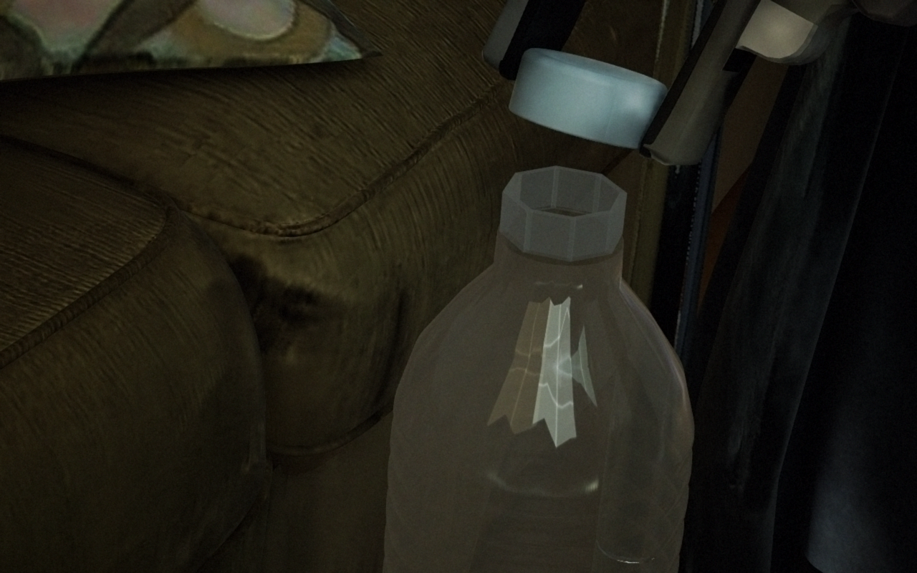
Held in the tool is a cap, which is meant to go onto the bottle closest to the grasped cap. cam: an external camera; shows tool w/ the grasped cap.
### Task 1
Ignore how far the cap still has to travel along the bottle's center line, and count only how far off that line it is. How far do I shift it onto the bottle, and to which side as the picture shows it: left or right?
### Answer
2 mm to the left
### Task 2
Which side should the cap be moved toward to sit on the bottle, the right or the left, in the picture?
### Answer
left
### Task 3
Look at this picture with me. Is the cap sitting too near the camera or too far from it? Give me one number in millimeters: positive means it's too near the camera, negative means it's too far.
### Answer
-12 mm
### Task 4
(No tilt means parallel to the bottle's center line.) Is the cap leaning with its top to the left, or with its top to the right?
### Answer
Top to the right
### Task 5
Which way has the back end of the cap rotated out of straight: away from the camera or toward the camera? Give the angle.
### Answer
Away from the camera, 17°
